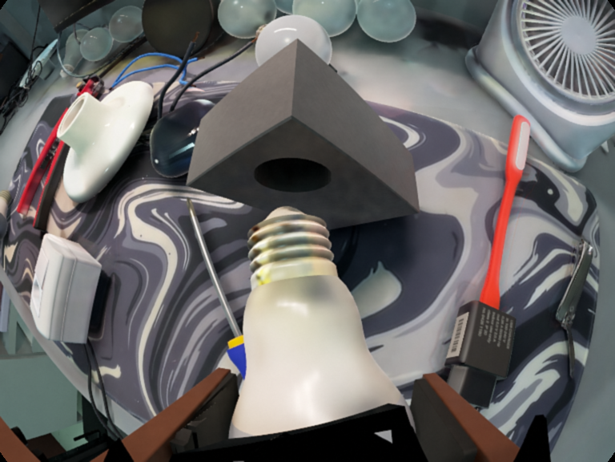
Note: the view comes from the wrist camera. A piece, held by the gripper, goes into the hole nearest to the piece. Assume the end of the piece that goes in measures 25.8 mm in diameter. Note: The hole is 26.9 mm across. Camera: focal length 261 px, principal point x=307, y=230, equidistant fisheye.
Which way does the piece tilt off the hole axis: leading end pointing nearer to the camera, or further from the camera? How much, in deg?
further, 9°
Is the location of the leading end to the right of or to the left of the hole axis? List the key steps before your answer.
Leading end at x=284, y=211, hole at x=292, y=177
Gap along the axis ≈ 12.4 mm
Pushed straight in, it lands at x=285, y=177
Its miss has a component of 6.7 px to the left
Scale that way ≈ 2.91 px/mm
Offset = 6.7 / 2.91 = 2.3 mm
Answer: left
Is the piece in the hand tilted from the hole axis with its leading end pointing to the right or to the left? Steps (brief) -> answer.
Leading end at x=284, y=211
50 mm back along its center line: x=309, y=370
If it were straight, that would be at x=279, y=367
The difference has a component of 28.9 px to the right
At about 3.38 px/mm, that's 28.9 / 3.38 = 8.6 mm
Its rear end leans asin(8.6 / 50) = 10° that way, so its leading end points to the left
Answer: left
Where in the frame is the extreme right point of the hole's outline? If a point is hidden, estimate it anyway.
x=331, y=179
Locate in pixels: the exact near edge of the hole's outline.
x=294, y=157
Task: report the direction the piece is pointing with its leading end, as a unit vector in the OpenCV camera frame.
[-0.16, -0.91, 0.37]
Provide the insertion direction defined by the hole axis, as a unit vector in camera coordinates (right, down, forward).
[0.02, -0.97, 0.24]
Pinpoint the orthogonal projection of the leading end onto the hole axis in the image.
x=291, y=211
